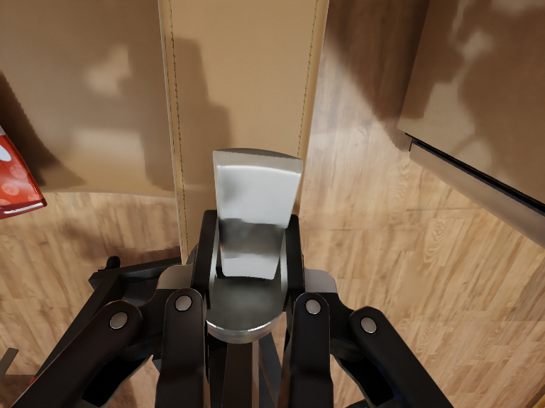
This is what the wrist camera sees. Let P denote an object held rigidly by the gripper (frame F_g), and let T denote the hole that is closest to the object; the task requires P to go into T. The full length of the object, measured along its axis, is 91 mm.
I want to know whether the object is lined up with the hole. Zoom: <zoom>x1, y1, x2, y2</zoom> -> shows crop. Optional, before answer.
<zoom>150, 130, 370, 350</zoom>
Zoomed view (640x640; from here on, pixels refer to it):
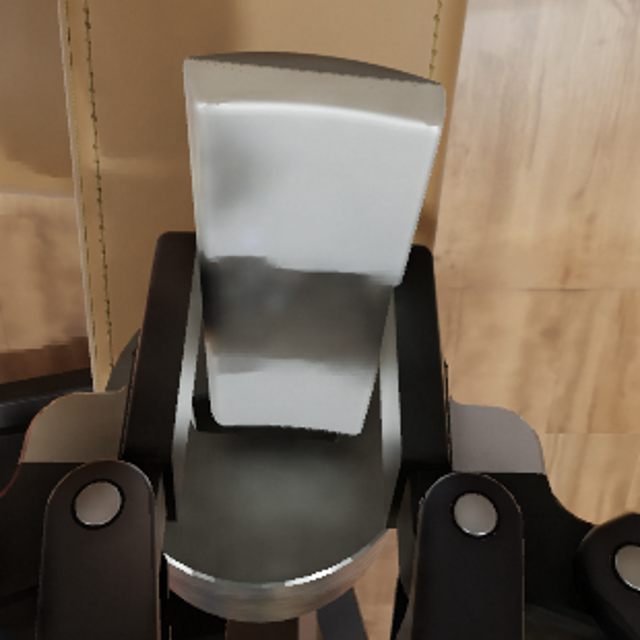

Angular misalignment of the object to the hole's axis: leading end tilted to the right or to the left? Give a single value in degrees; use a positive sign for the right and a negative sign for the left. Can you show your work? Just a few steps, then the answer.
Leading end at (288, 413)
50 mm back along its center line: (300, 275)
If it were straight, that would be at (297, 294)
The difference has a component of 2.4 px to the right
At about 6.52 px/mm, that's 2.4 / 6.52 = 0.4 mm
Its back end leans asin(0.4 / 50) = 0° that way
Final answer: 0

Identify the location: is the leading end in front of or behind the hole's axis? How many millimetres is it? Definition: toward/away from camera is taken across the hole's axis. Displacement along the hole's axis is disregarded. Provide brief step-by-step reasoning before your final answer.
Leading end at (288, 413), hole at (267, 410)
Gap along the axis ≈ 9.1 mm
Pushed straight in, it lands at (286, 428)
Its miss has a component of 17.5 px toward the viewer
Scale that way ≈ 4.54 px/mm
Offset = 17.5 / 4.54 = 3.9 mm
Final answer: in front, 3.9 mm

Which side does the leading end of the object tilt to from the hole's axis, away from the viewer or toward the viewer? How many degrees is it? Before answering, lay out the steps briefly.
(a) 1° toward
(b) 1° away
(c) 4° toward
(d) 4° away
Leading end at (288, 413)
50 mm back along its center line: (300, 275)
If it were straight, that would be at (297, 294)
The difference has a component of 19.1 px away from the viewer
At about 5.69 px/mm, that's 19.1 / 5.69 = 3.4 mm
Its back end leans asin(3.4 / 50) = 4° that way, so its leading end points toward the viewer
Final answer: c

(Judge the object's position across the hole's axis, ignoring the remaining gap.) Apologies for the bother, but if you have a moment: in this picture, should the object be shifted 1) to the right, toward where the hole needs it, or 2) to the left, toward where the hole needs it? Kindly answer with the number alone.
2

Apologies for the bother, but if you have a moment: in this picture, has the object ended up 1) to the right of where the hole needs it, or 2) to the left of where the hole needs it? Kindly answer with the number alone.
1
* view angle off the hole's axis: 21°
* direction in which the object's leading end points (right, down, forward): [-0.10, 0.62, 0.78]
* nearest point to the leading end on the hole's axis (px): (267, 394)
